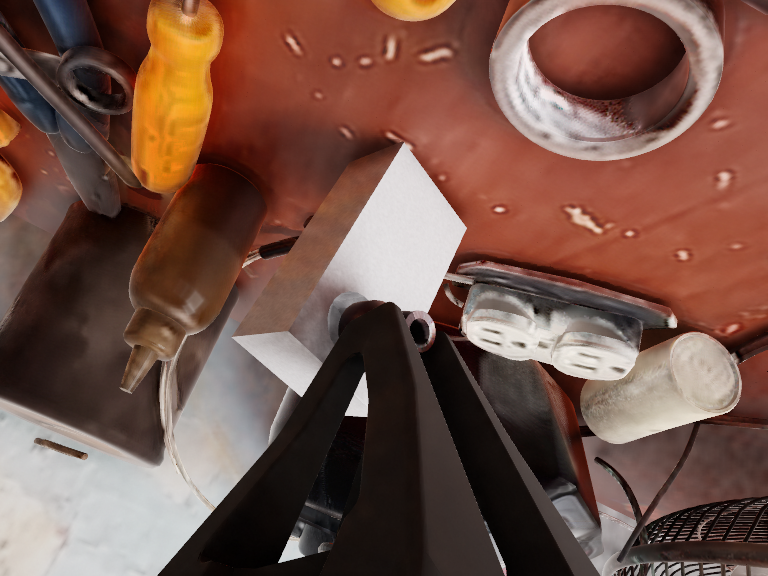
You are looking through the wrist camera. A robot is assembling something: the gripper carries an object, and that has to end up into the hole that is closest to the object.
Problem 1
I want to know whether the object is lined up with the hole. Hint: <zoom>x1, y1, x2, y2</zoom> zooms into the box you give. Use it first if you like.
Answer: <zoom>310, 260, 470, 420</zoom>
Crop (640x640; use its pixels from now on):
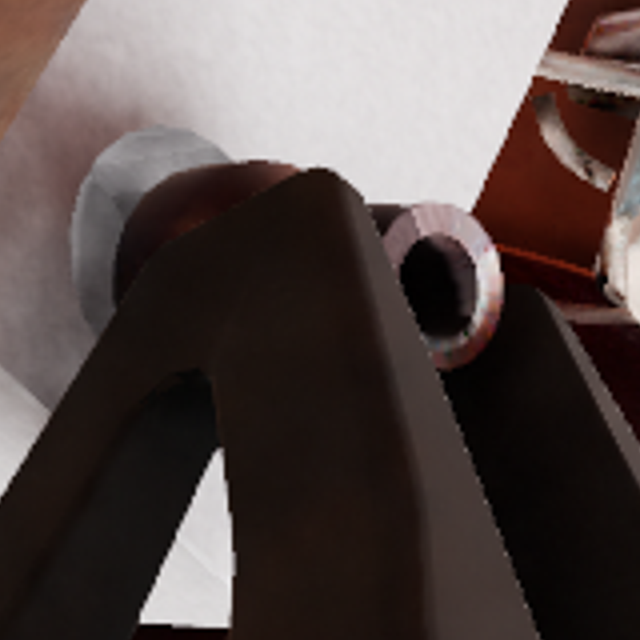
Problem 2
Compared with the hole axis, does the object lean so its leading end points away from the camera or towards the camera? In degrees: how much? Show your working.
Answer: Leading end at (201, 286)
20 mm back along its center line: (397, 292)
If it were straight, that would be at (426, 265)
The difference has a component of 28.7 px towards the camera
At about 11.1 px/mm, that's 28.7 / 11.1 = 2.6 mm
Its rear end leans asin(2.6 / 20) = 7° that way, so its leading end points away from the camera
So: away, 7°
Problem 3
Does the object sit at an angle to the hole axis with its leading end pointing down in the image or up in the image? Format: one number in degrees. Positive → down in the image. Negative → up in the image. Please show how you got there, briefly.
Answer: Leading end at (201, 286)
20 mm back along its center line: (397, 292)
If it were straight, that would be at (426, 265)
The difference has a component of 23.5 px down in the image
At about 16.69 px/mm, that's 23.5 / 16.69 = 1.4 mm
Its rear end leans asin(1.4 / 20) = 4° that way, so its leading end points up in the image
So: -4
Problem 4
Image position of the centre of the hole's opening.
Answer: (178, 263)
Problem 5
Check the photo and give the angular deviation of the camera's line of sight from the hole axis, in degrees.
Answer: 42°
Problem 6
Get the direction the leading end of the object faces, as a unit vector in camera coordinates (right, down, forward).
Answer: [-0.62, 0.04, 0.79]
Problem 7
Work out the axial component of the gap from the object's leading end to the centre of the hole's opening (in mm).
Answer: 1.7 mm
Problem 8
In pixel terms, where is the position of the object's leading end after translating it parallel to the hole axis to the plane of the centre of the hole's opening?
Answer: (183, 287)
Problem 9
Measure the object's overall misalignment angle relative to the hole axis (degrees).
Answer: 8°
